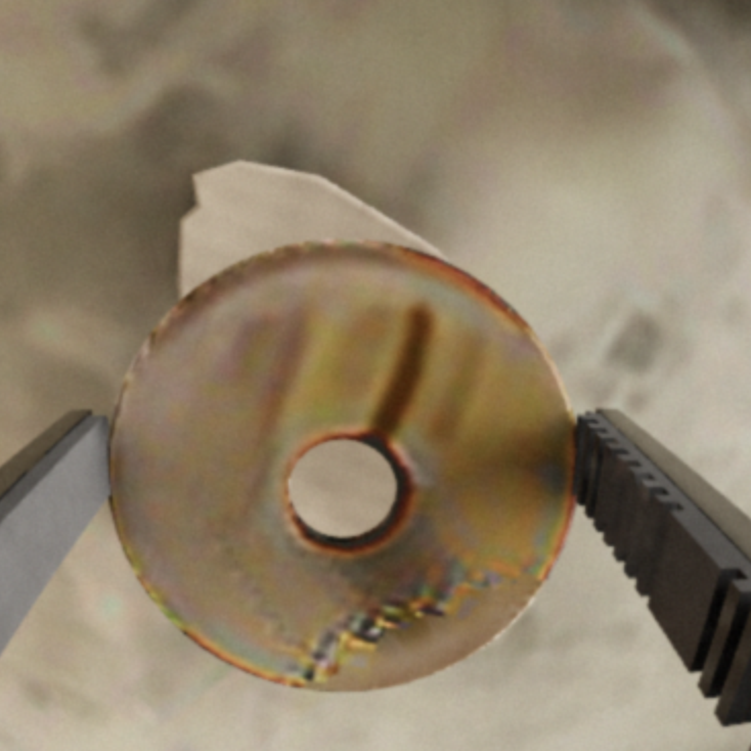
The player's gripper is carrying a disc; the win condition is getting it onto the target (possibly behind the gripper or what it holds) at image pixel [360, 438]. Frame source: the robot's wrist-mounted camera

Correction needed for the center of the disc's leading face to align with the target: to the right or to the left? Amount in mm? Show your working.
Leading end at (342, 487), target at (360, 438)
Gap along the axis ≈ 60.6 mm
Pushed straight on, it lands at (347, 405)
Its miss has a component of 12.9 px to the left
Scale that way ≈ 4.29 px/mm
Offset = 12.9 / 4.29 = 3.0 mm
Answer: 3.0 mm right
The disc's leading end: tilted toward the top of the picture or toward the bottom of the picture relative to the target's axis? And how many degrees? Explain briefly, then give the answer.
Leading end at (342, 487)
10 mm back along its center line: (342, 512)
If it were straight, that would be at (341, 511)
The difference has a component of 0.3 px toward the bottom of the picture
At about 7.11 px/mm, that's 0.3 / 7.11 = 0.0 mm
Its back end leans asin(0.0 / 10) = 0° that way
Answer: 0°
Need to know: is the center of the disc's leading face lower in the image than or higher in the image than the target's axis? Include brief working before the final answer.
Leading end at (342, 487), target at (360, 438)
Gap along the axis ≈ 60.6 mm
Pushed straight on, it lands at (347, 405)
Its miss has a component of 33.7 px toward the top of the picture
Scale that way ≈ 4.18 px/mm
Offset = 33.7 / 4.18 = 8.1 mm
Answer: higher
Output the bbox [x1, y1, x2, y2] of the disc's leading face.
[110, 242, 573, 686]
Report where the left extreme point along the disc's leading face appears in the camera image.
(112, 492)
